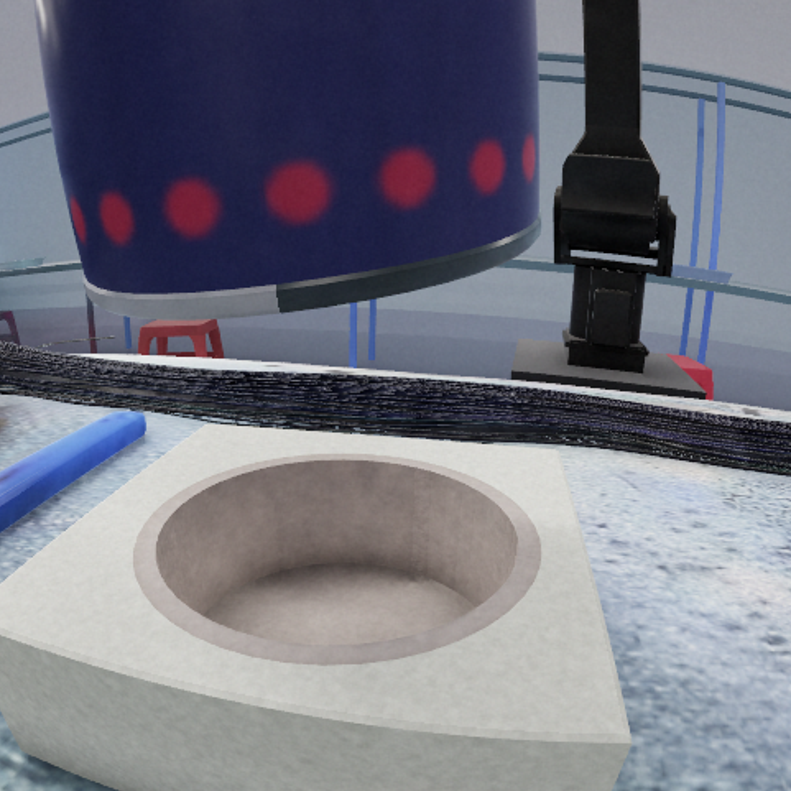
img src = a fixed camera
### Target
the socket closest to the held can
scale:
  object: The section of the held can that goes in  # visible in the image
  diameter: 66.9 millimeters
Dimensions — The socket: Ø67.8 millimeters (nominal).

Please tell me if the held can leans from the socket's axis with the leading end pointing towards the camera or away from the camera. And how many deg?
Away, 13°

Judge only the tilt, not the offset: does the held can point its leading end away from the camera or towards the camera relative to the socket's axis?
Away

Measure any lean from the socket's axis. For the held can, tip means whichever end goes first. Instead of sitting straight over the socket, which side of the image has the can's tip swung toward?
Right

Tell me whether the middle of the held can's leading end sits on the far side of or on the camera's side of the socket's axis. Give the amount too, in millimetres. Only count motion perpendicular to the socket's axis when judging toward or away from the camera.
Camera's side, 7.4 mm

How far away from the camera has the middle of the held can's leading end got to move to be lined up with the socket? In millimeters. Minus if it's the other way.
7.4
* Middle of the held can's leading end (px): (310, 234)
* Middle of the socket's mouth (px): (336, 527)
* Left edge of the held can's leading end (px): (101, 271)
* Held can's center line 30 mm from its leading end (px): (288, 35)
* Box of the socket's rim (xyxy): [155, 459, 518, 645]

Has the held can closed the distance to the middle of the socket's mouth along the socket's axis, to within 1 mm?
No
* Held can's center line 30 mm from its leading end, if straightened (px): (316, 43)
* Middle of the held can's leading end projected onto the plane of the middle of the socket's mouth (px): (316, 548)
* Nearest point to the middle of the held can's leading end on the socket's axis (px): (334, 234)
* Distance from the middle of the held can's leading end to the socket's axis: 8.3 mm
